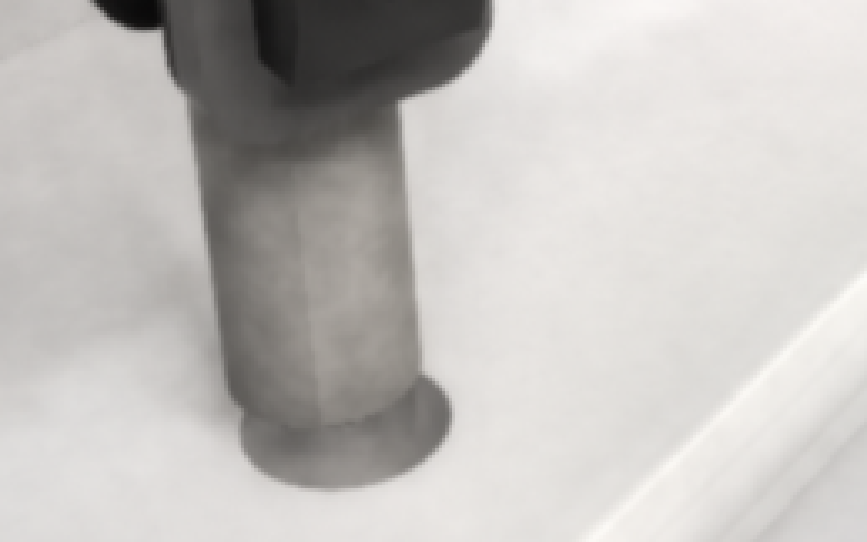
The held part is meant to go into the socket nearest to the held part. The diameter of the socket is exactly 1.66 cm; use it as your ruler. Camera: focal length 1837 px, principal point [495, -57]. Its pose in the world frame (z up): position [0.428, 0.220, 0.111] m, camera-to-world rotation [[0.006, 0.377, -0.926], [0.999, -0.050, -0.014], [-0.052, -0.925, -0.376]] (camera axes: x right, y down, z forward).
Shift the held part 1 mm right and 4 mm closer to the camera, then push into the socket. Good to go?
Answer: Yes. It's already straight, so go ahead.
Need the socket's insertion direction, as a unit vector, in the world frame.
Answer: [0.00, 0.00, -1.00]
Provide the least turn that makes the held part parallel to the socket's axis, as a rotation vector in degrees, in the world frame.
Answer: [0, -1, 0]
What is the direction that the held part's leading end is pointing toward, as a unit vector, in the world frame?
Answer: [-0.02, 0.01, -1.00]
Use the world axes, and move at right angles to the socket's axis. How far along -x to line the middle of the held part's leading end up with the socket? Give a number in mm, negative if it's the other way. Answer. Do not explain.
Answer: -3
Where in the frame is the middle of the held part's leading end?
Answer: [324, 370]
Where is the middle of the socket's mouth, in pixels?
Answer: [345, 419]
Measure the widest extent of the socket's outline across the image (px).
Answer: 211 px
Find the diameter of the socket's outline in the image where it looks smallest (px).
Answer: 127 px
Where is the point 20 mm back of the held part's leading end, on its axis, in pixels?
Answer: [300, 156]
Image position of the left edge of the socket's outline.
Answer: [239, 433]
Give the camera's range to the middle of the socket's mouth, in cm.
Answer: 15.3 cm
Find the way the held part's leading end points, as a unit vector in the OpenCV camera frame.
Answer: [0.06, 0.92, 0.39]
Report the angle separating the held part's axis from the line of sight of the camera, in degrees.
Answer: 54 deg
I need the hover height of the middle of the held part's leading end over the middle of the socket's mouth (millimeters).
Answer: 2 mm
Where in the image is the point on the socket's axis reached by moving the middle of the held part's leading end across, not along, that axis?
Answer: [343, 394]
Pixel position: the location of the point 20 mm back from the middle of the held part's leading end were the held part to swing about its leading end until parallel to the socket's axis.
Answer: [302, 154]
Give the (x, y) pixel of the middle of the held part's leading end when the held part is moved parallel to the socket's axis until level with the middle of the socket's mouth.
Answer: [327, 395]
